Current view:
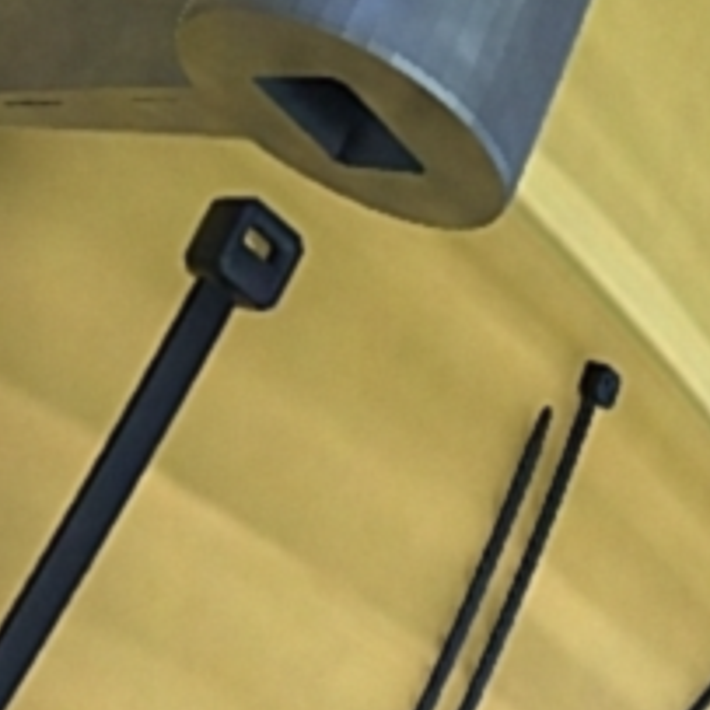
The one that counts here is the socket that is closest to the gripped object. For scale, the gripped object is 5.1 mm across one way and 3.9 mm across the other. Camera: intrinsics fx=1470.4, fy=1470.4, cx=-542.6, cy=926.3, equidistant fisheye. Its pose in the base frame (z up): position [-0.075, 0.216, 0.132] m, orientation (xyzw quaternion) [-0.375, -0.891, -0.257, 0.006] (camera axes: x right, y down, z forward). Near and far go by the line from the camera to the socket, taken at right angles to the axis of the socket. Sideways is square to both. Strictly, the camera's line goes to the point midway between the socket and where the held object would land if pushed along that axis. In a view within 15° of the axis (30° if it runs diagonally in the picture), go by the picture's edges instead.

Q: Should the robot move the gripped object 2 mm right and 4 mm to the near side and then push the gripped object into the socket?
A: Not yet. Turn the gripped object 7° clockwise, as seen from its rear end. Then make that move, and push it straight in.
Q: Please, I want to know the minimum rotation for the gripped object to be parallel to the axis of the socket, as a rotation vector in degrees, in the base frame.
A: [0, -1, 1]
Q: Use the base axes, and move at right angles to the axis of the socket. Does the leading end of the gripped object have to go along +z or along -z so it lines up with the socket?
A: +z
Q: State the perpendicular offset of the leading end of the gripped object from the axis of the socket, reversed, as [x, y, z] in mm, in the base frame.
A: [0.4, -1.0, 4.0]
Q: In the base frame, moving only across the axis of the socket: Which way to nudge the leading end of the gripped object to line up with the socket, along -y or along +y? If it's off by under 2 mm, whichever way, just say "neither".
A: neither
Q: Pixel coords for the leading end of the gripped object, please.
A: [263, 215]
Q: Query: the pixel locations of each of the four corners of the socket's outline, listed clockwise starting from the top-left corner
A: [246, 75], [340, 76], [431, 175], [338, 165]
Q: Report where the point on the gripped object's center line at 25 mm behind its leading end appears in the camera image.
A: [63, 579]
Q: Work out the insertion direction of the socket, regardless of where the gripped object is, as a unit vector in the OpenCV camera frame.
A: [0.43, -0.84, -0.33]
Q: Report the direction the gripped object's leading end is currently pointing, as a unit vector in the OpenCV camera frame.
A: [0.46, -0.82, -0.34]
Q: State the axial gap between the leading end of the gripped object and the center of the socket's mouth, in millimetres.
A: 6 mm
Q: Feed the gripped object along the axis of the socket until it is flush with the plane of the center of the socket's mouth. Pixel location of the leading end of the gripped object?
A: [303, 132]
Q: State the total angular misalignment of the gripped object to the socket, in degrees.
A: 2°
